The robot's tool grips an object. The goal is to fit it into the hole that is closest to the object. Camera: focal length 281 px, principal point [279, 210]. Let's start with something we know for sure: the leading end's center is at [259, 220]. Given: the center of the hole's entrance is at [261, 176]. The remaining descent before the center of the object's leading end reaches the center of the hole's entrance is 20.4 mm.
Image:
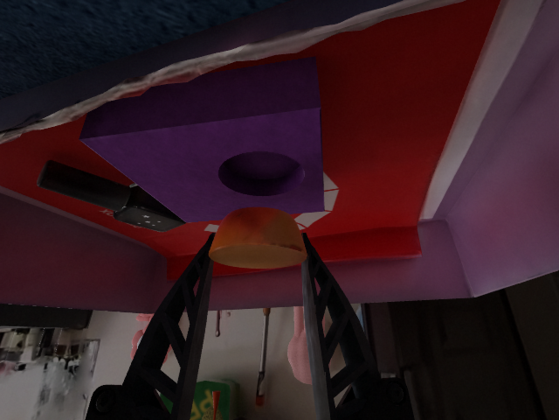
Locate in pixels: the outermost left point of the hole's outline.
[218, 176]
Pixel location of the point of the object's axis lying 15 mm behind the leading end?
[258, 254]
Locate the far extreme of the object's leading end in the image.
[259, 232]
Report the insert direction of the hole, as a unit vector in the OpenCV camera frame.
[-0.02, -0.91, 0.40]
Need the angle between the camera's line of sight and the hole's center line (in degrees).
59 deg
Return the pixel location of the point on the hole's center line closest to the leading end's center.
[261, 218]
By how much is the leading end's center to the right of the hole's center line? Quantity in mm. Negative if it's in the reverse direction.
-0.9
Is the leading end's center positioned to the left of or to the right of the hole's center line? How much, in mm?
left, 0.9 mm
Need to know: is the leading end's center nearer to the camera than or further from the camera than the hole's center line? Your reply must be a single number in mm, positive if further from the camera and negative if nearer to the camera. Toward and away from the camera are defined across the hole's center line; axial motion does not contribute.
2.3
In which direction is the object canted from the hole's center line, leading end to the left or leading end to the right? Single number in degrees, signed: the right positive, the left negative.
1
